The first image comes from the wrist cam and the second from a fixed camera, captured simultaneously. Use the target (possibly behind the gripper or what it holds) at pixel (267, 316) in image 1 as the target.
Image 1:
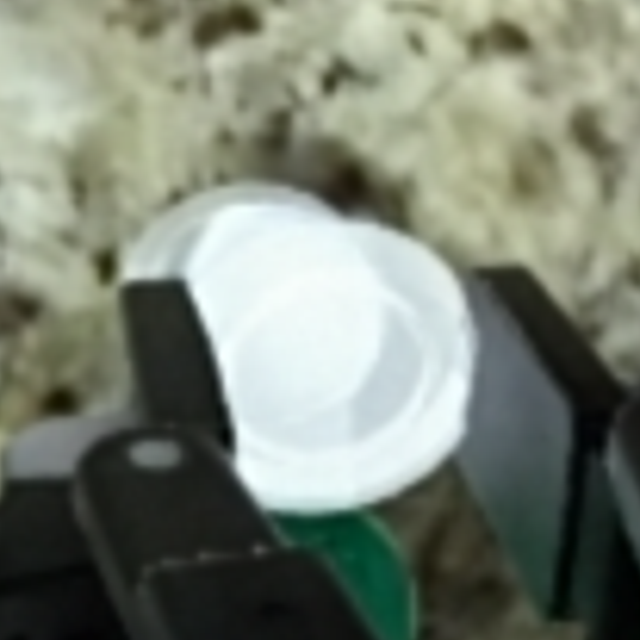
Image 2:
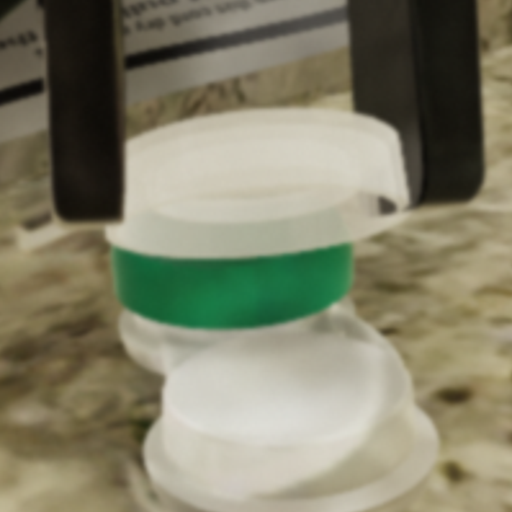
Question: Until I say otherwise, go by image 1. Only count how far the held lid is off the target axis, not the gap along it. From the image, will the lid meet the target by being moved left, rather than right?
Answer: Yes
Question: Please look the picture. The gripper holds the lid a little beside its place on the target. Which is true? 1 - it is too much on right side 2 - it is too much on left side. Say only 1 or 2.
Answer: 1
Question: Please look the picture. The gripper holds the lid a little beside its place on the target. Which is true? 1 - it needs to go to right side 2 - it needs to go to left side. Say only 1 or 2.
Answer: 2
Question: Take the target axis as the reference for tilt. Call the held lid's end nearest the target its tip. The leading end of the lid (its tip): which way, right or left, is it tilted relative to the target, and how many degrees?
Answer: Right, 4°
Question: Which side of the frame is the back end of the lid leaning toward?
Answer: Left
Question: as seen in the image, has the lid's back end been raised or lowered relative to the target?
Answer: it's been lowered.
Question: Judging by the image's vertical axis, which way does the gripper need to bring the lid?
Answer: Up
